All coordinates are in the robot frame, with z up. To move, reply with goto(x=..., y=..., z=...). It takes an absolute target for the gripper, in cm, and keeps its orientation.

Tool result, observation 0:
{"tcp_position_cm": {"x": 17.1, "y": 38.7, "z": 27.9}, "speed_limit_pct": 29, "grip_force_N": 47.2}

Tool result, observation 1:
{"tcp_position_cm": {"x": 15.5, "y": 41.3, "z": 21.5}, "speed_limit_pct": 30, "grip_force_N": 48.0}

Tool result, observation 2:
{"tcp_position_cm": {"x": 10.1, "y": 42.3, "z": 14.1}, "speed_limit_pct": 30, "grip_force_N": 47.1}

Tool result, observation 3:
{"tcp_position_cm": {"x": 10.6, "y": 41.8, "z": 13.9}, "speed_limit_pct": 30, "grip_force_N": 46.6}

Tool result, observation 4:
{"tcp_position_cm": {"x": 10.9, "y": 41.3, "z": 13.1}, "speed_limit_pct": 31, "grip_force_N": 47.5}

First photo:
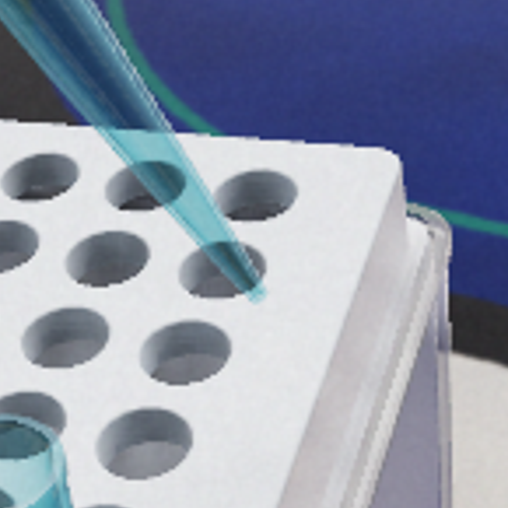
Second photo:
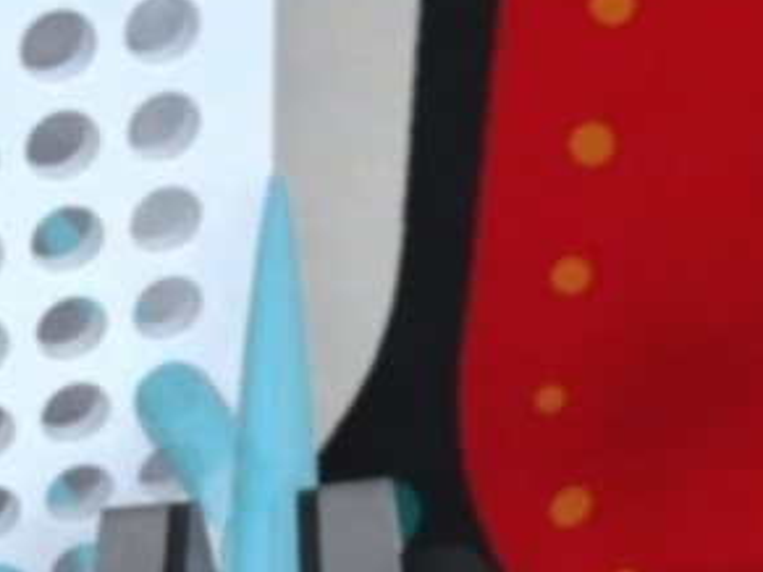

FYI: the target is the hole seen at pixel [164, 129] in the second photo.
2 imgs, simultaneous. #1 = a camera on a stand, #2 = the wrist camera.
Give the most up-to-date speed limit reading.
31%
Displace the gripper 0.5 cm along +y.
goto(x=10.9, y=41.8, z=13.1)
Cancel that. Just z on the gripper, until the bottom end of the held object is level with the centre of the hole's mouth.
goto(x=10.9, y=41.3, z=12.2)
